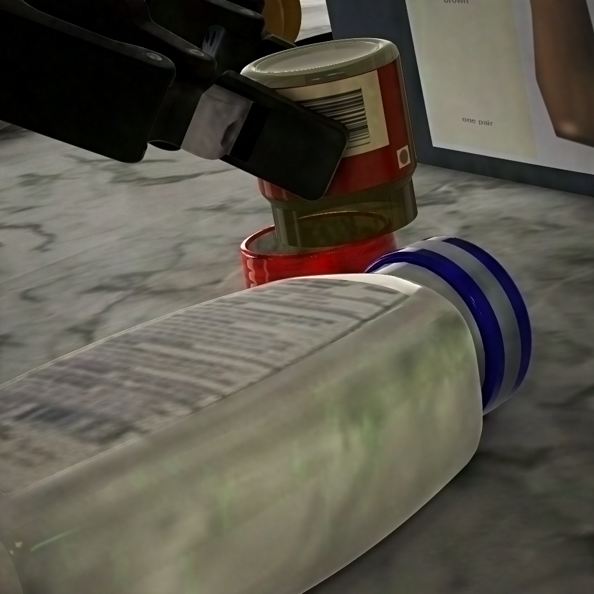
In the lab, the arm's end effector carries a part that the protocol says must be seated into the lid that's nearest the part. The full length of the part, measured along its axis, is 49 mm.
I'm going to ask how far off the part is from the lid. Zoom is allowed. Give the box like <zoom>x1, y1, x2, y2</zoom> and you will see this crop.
<zoom>200, 0, 530, 330</zoom>
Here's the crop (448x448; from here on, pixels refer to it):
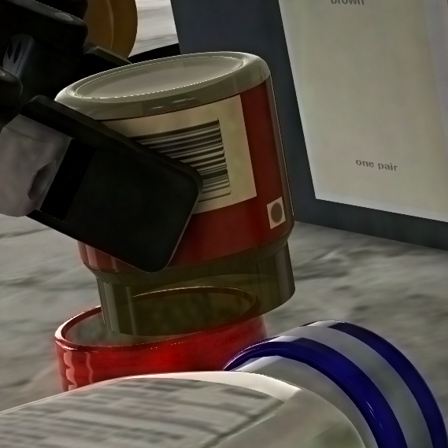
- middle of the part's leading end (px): [199, 304]
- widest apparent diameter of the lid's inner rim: 194 px
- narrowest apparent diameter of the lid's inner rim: 48 px
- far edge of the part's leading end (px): [194, 280]
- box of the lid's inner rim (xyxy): [61, 287, 252, 346]
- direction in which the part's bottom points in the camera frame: [0.18, 0.94, 0.30]
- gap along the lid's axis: 1 mm
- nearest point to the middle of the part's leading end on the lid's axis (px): [155, 311]
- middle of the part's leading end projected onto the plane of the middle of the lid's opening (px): [200, 309]

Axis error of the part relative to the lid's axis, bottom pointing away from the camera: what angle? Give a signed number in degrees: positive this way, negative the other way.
1

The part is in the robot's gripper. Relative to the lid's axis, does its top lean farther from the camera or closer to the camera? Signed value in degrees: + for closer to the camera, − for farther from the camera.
1

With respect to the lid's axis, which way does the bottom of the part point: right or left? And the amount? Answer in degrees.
right, 1°

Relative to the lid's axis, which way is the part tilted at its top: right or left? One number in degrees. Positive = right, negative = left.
-1

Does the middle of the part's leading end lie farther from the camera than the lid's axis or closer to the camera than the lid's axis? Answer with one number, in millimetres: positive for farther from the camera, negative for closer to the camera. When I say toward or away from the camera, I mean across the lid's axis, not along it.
-1
